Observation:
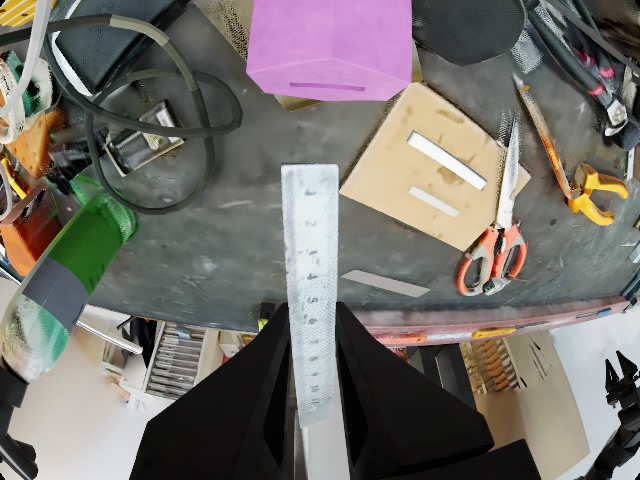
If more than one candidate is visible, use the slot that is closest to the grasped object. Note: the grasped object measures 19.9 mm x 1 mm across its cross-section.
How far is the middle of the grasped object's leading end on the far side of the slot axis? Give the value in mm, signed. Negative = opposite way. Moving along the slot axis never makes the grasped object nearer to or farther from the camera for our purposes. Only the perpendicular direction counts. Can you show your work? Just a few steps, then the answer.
Leading end at [310, 161], slot at [327, 86]
Gap along the axis ≈ 25.6 mm
Pushed straight in, it lands at [315, 85]
Its miss has a component of 0.0 px towards the camera
Scale that way ≈ 0.72 px/mm
Offset = 0.0 / 0.72 = 0.0 mm
=> 0.0
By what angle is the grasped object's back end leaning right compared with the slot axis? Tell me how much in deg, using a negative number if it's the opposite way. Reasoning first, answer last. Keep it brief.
Leading end at [310, 161]
50 mm back along its center line: [312, 298]
If it were straight, that would be at [304, 297]
The difference has a component of 8.2 px right
At about 2.64 px/mm, that's 8.2 / 2.64 = 3.1 mm
Its back end leans asin(3.1 / 50) = 4° that way, so its leading end points left
=> 4
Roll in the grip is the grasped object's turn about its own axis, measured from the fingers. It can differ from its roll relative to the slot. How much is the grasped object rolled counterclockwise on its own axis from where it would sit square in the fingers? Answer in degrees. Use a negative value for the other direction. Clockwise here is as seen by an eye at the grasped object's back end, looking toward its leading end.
-14
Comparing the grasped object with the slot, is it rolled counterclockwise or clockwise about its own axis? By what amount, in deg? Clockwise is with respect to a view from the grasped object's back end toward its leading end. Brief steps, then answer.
Across its leading end, its midline runs from [281, 162] to [338, 161]
Matched to the slot, that would run from [281, 162] to [340, 161]
So it's rolled about 16° clockwise
=> Clockwise, 16 degrees
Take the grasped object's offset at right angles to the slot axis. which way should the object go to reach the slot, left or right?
right
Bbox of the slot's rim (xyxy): [288, 82, 367, 91]
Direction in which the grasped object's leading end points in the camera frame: [0.00, -0.95, -0.31]
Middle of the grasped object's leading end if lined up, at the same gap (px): [323, 162]
